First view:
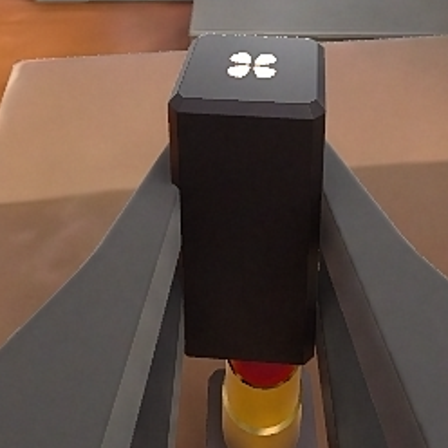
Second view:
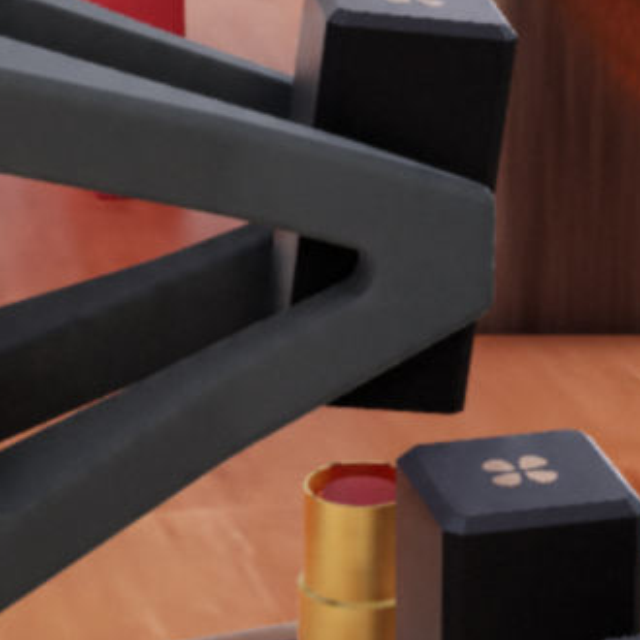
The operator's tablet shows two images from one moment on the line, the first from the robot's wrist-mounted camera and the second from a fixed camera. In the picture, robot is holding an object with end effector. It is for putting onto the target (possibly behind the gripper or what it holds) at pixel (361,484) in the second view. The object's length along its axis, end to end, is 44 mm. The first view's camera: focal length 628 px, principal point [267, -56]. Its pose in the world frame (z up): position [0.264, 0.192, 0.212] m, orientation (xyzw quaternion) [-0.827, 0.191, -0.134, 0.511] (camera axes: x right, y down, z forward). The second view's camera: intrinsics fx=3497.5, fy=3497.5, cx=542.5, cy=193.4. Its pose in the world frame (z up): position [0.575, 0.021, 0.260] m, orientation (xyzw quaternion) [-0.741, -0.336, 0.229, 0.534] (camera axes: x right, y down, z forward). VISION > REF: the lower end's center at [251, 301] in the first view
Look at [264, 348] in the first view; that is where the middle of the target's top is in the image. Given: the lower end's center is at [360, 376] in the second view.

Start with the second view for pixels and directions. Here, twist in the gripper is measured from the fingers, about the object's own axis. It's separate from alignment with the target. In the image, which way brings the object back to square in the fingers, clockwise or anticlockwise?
anticlockwise

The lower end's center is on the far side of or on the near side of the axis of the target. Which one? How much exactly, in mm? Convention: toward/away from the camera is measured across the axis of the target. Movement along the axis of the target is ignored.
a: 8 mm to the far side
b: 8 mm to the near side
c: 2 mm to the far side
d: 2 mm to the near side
c

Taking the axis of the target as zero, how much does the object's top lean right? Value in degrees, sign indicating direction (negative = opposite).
7

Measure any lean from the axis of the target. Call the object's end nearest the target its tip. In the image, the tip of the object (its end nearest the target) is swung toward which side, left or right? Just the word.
left

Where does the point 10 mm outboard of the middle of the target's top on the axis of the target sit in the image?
[362, 401]

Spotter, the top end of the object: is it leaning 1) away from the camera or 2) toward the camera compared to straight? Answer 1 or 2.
1

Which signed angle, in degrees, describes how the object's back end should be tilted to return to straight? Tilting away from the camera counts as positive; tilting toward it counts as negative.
-2°

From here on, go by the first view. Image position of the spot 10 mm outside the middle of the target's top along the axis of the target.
[265, 311]

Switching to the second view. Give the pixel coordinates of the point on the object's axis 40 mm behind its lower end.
[407, 31]

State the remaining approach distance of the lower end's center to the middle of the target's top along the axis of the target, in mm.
12 mm

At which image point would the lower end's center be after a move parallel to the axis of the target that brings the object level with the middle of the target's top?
[360, 475]

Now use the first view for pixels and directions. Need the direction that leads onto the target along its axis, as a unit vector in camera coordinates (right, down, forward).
[-0.03, 0.90, 0.44]

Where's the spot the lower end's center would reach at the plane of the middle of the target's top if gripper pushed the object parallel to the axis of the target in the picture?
[250, 346]

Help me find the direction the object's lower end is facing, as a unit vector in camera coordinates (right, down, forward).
[-0.01, 0.95, 0.32]
